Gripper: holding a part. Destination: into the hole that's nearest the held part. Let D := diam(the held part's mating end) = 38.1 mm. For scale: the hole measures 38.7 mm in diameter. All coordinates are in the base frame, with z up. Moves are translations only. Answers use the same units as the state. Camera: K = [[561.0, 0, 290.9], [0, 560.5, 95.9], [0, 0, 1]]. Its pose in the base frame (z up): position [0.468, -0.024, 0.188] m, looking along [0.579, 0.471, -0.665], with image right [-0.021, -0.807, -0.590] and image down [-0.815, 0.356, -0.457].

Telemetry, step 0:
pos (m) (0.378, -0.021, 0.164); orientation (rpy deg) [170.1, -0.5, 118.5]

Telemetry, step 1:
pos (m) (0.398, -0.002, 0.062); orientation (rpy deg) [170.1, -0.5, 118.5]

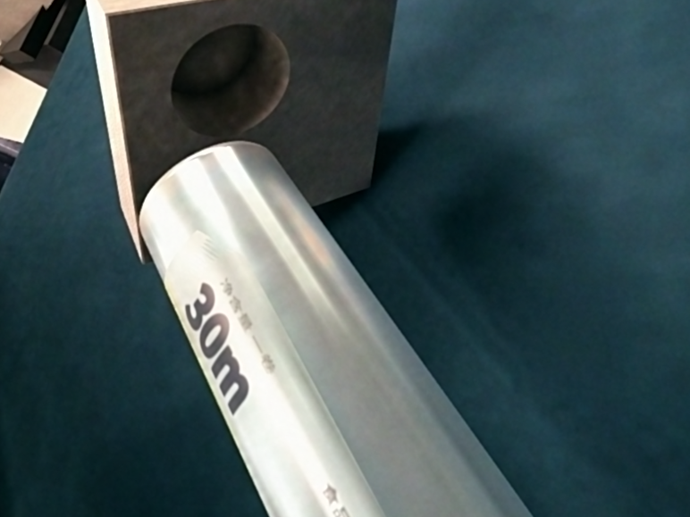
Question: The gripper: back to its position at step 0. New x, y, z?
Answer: (0.378, -0.021, 0.164)
